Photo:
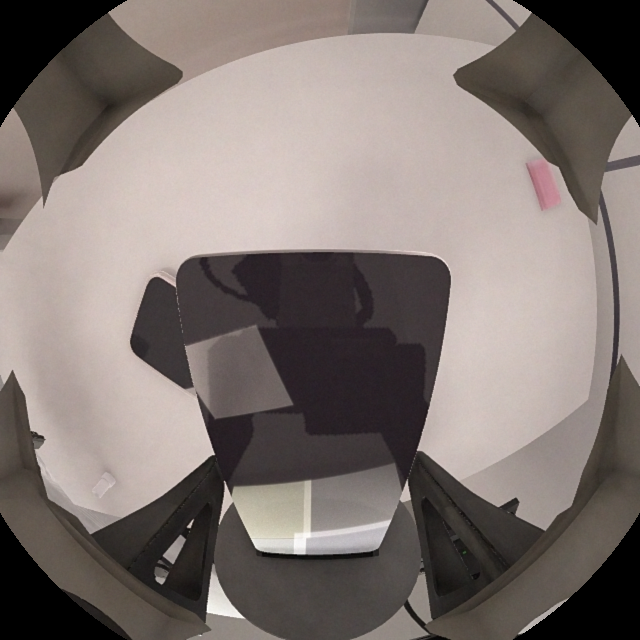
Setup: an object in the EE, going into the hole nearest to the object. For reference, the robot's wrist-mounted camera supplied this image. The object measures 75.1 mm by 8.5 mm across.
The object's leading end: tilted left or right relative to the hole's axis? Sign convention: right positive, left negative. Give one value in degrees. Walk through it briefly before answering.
Leading end at [317, 549]
50 mm back along its center line: [316, 514]
If it were straight, that would be at [317, 540]
The difference has a component of 1.1 px left
At about 2.14 px/mm, that's 1.1 / 2.14 = 0.5 mm
Its tail end leans asin(0.5 / 50) = 1° that way, so its leading end points right
Answer: 1
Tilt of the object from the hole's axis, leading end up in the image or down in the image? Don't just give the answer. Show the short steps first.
Leading end at [317, 549]
50 mm back along its center line: [316, 514]
If it were straight, that would be at [317, 540]
The difference has a component of 26.3 px up in the image
At about 1.89 px/mm, that's 26.3 / 1.89 = 13.9 mm
Its tail end leans asin(13.9 / 50) = 16° that way, so its leading end points down in the image
Answer: Down
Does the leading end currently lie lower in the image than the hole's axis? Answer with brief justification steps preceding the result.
Leading end at [317, 549], hole at [317, 552]
Gap along the axis ≈ 3.0 mm
Pushed straight in, it lands at [317, 549]
Its miss has a component of 2.6 px up in the image
Scale that way ≈ 1.39 px/mm
Offset = 2.6 / 1.39 = 1.9 mm
Answer: No
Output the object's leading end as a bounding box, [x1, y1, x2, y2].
[261, 540, 373, 551]
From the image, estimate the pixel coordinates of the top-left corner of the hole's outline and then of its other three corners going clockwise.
[257, 540], [377, 540], [379, 555], [255, 555]
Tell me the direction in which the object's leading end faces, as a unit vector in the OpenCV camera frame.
[0.00, 0.95, 0.31]
